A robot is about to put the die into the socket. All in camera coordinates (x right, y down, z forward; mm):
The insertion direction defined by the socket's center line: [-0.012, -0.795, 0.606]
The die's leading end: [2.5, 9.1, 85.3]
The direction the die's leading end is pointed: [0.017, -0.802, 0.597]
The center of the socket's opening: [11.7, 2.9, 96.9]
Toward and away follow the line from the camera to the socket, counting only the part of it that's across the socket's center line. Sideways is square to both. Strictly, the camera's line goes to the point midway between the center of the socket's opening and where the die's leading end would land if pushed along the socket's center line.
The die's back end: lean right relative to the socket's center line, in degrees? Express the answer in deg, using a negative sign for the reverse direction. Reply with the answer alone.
-1.7
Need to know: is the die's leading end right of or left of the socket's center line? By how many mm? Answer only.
Left, 9 mm
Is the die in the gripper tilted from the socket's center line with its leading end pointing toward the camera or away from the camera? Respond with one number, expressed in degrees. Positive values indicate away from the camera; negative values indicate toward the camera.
-0.5
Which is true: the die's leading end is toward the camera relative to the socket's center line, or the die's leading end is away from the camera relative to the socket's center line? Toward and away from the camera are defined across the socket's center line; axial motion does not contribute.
Toward
